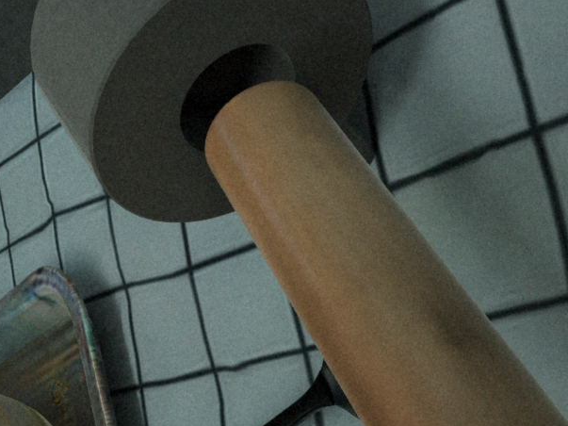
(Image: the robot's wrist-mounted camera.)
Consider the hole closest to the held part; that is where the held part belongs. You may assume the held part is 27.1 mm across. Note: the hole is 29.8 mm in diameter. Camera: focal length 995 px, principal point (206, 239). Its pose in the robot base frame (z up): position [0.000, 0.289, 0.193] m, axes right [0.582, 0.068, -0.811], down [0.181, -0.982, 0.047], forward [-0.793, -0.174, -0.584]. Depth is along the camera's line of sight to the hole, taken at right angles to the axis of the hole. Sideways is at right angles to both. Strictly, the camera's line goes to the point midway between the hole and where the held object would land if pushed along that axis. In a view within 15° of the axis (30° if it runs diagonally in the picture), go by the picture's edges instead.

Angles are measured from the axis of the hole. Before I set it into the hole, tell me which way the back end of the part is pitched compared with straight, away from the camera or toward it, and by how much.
Toward the camera by 6°

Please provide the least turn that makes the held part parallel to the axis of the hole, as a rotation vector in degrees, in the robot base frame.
[4, 7, 0]

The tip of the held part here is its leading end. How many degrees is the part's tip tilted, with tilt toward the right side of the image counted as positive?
4°

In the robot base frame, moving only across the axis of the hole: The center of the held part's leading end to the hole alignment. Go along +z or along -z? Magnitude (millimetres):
3.8 mm -z

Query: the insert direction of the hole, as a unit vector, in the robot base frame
[-0.86, 0.50, 0.00]

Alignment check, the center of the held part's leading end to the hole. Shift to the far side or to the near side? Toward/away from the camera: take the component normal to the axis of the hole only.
far side

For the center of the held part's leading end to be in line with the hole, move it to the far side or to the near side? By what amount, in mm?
4.3 mm to the far side
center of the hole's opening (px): (238, 100)
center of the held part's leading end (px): (261, 131)
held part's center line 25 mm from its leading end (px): (311, 204)
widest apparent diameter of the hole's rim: 132 px
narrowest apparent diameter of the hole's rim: 88 px
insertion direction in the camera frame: [-0.47, -0.65, 0.60]
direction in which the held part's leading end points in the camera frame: [-0.36, -0.65, 0.67]
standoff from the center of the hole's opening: 14.8 mm
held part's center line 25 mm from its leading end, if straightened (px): (324, 205)
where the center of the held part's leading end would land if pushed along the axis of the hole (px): (228, 92)
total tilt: 8 degrees
